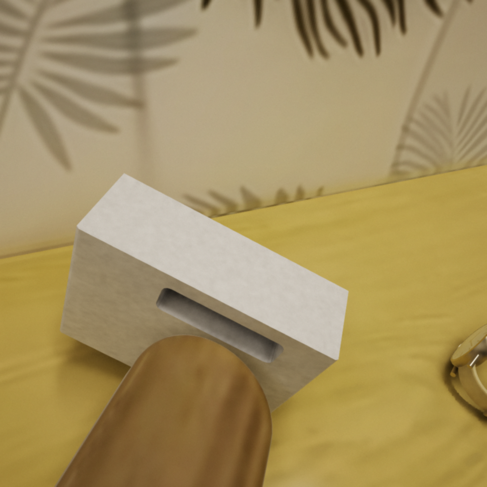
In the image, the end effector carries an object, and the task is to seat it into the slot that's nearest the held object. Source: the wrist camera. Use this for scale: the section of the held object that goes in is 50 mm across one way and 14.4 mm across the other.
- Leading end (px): (218, 356)
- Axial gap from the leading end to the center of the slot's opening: 10.4 mm
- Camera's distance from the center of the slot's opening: 16.6 cm

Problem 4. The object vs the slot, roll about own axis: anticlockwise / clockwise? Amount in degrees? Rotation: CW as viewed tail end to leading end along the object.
Clockwise, 6.2°

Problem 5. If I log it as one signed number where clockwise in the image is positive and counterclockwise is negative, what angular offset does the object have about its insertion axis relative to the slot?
6.2°

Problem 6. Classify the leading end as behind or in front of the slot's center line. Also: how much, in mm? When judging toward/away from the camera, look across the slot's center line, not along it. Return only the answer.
Behind, 2.4 mm

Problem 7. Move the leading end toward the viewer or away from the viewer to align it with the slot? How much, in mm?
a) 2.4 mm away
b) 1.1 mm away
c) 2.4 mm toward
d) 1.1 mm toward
c

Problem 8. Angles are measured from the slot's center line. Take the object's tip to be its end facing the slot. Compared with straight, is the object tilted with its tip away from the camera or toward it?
It's tilted with its tip away from the camera.

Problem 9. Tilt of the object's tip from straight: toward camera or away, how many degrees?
Away, 14.5°
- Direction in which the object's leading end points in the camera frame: [0.22, -0.45, 0.86]
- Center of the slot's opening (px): (219, 326)
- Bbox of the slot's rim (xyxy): [154, 285, 286, 364]

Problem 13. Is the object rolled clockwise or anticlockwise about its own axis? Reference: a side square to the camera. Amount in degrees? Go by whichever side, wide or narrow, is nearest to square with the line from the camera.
Clockwise, 14.9°
